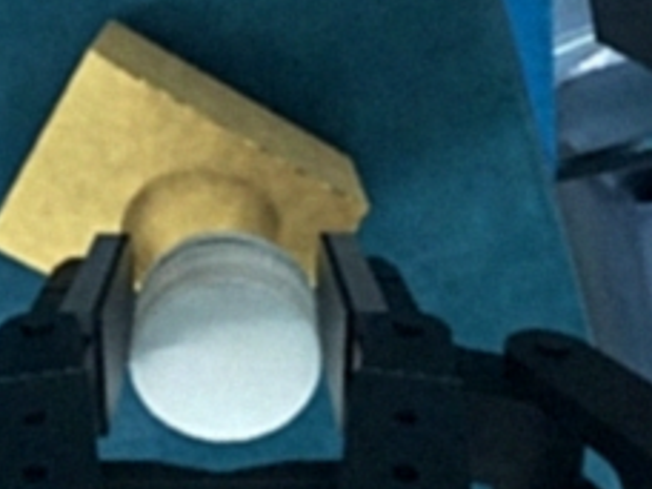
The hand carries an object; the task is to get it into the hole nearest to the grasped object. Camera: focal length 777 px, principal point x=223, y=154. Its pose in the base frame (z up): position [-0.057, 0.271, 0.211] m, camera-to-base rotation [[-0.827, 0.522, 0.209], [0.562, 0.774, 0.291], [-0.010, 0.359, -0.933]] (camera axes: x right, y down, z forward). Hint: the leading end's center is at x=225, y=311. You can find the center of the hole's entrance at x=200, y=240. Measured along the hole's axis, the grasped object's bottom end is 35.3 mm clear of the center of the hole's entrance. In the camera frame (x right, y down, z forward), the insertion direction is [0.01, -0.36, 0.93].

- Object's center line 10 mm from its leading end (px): x=225, y=339
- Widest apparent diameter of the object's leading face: 181 px
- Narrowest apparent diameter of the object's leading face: 155 px
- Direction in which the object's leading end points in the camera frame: [0.00, -0.36, 0.93]
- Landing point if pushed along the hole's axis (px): x=226, y=234

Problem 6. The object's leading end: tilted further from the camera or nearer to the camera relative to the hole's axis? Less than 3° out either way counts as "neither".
neither

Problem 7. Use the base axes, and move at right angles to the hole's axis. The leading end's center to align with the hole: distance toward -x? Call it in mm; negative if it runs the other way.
-6.2

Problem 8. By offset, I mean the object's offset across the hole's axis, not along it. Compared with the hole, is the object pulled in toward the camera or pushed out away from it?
Pulled in

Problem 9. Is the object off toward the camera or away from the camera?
toward the camera

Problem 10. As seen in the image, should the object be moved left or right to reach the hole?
Left

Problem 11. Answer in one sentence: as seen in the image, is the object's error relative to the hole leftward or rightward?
Its error is rightward.

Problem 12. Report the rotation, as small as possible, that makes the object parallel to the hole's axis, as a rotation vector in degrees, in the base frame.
[0, 0, 0]

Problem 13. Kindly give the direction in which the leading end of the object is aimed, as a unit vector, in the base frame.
[0.00, 0.00, -1.00]

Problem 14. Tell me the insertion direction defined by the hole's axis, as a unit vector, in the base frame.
[0.00, 0.00, -1.00]
